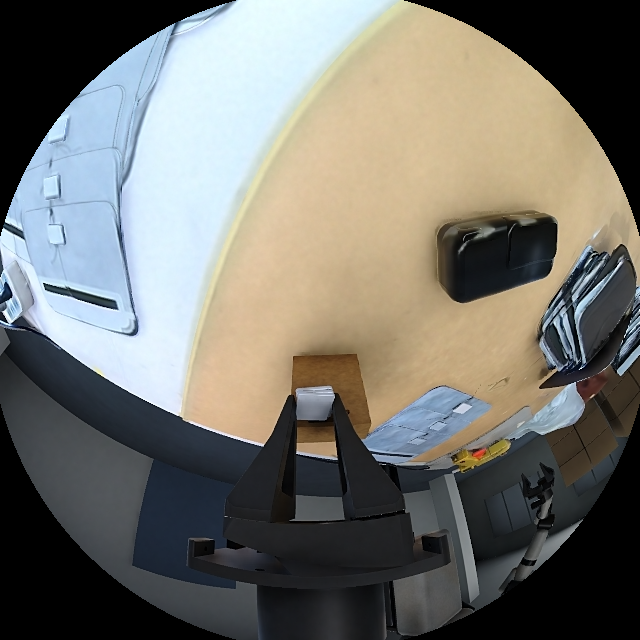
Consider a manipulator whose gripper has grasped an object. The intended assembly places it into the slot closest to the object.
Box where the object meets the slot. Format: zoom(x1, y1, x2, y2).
zoom(250, 330, 380, 460)
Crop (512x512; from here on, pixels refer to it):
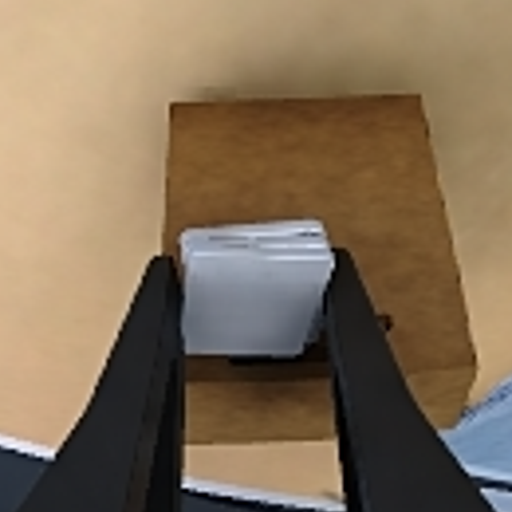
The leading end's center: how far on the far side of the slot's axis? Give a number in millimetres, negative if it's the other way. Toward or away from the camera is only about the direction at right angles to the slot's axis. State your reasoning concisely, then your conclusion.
Leading end at (256, 342), slot at (312, 339)
Gap along the axis ≈ 0.1 mm
Pushed straight in, it lands at (256, 342)
Its miss has a component of 3.4 px nearer to the camera
Scale that way ≈ 4.94 px/mm
Offset = 3.4 / 4.94 = 0.7 mm
Final answer: -0.7
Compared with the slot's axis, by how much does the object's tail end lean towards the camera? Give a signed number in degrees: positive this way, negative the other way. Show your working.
Leading end at (256, 342)
30 mm back along its center line: (255, 255)
If it were straight, that would be at (253, 245)
The difference has a component of 10.2 px nearer to the camera
At about 5.55 px/mm, that's 10.2 / 5.55 = 1.8 mm
Its tail end leans asin(1.8 / 30) = 3° that way, so its leading end points further from the camera
Final answer: 3
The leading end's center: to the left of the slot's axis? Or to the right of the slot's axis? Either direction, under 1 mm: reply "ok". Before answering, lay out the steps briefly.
Leading end at (256, 342), slot at (312, 339)
Gap along the axis ≈ 0.1 mm
Pushed straight in, it lands at (256, 342)
Its miss has a component of 55.1 px to the left
Scale that way ≈ 5.81 px/mm
Offset = 55.1 / 5.81 = 9.5 mm
Final answer: Left
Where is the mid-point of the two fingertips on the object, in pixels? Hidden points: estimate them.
(251, 269)
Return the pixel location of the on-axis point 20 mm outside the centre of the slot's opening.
(315, 278)
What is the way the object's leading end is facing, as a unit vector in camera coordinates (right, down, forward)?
[-0.01, 0.76, 0.65]
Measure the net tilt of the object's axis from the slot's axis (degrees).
4 deg
